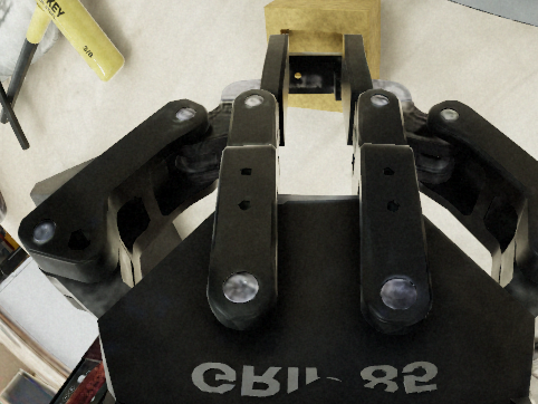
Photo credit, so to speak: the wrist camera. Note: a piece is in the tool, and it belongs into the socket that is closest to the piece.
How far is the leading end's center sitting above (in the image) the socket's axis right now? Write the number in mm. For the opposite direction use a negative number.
-2.1
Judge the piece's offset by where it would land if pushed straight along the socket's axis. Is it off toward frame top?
No
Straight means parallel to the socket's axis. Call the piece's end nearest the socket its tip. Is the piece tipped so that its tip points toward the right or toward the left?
Its tip points toward the left.
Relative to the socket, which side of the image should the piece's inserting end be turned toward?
Right
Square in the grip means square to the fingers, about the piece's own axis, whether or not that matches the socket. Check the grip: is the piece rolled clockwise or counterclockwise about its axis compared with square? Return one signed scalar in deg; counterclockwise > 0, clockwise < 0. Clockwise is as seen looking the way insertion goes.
2
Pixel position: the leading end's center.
(314, 72)
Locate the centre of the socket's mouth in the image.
(311, 54)
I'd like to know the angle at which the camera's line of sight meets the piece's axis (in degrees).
21
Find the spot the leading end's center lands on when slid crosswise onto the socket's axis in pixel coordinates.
(302, 65)
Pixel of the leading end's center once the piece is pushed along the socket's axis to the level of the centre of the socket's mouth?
(323, 60)
